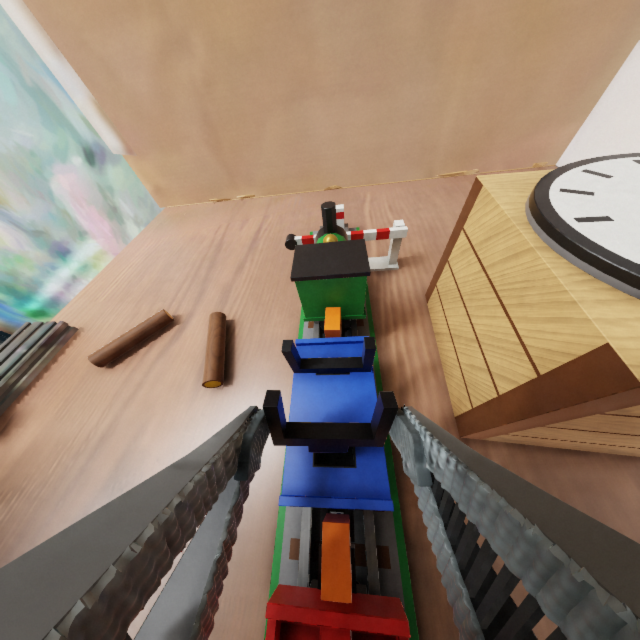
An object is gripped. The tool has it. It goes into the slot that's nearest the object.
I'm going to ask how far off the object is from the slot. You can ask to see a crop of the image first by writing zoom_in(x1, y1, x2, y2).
zoom_in(260, 370, 400, 510)
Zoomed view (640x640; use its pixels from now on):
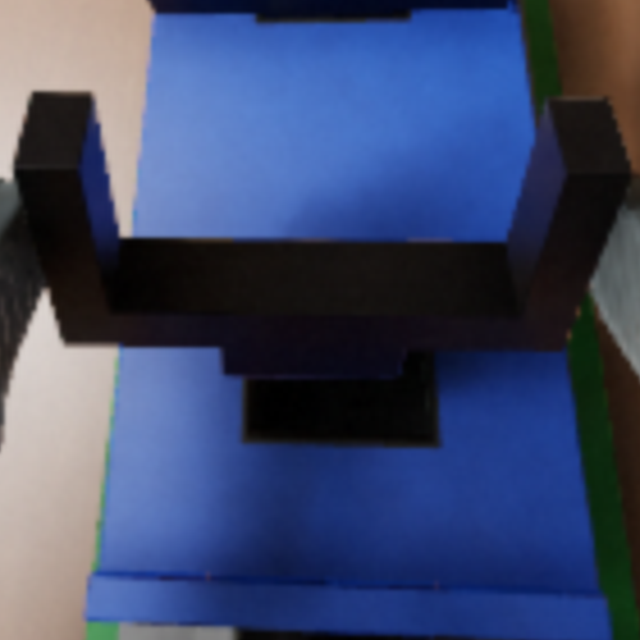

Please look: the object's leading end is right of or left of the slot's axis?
left

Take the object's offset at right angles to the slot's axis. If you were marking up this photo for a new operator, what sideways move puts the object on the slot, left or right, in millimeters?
Right, 3 mm

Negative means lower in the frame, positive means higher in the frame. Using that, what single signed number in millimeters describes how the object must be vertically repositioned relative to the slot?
-3 mm

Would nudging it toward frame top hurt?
Yes

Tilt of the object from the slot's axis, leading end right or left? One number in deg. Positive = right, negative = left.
-7

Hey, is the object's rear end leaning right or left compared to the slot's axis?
right

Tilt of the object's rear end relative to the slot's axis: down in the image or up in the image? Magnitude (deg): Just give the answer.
up, 18°

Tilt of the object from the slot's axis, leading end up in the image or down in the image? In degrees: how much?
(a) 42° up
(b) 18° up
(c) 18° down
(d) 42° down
c
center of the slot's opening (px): (338, 386)
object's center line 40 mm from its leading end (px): (320, 149)
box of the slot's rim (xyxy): [249, 338, 431, 436]
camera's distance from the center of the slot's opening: 13.7 cm
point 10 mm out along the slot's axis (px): (333, 381)
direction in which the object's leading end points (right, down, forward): [0.00, 0.81, 0.58]
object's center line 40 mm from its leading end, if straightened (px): (266, 305)
